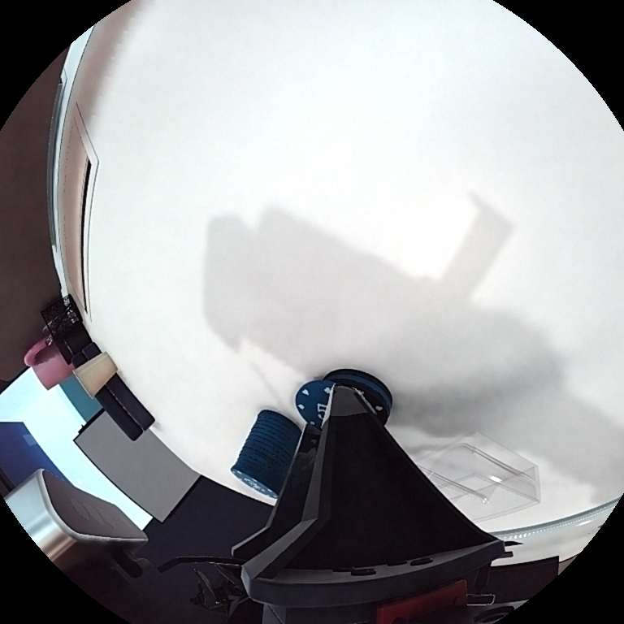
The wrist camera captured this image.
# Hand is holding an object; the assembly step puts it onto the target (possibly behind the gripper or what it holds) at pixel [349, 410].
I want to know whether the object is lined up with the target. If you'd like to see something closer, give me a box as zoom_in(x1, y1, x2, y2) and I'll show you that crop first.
zoom_in(240, 290, 410, 460)
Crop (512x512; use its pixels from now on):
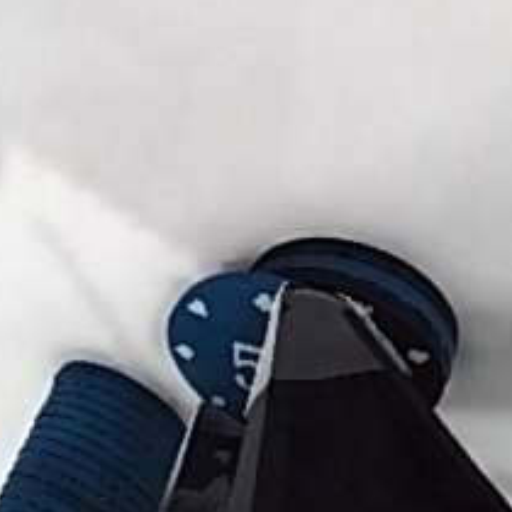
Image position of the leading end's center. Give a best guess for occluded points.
[281, 361]
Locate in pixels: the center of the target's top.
[329, 363]
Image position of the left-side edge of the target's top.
[222, 316]
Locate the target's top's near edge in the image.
[363, 295]
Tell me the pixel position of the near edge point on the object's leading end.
[312, 287]
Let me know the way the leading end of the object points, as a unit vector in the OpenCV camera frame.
[0.43, -0.44, 0.79]
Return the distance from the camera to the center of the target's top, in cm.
12.6 cm
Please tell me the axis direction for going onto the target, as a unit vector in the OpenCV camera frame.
[0.42, -0.49, 0.76]
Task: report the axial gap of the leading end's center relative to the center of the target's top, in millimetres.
4
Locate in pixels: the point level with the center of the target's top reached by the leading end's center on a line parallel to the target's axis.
[290, 343]
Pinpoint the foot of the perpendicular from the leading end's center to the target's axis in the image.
[321, 382]
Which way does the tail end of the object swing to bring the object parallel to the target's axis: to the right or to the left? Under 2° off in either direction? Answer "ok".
ok
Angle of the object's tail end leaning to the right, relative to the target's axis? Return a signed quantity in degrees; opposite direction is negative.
-1
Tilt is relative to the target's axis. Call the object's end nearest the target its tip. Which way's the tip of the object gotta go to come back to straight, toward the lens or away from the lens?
Toward
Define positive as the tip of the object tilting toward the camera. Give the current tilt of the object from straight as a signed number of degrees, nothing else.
-3
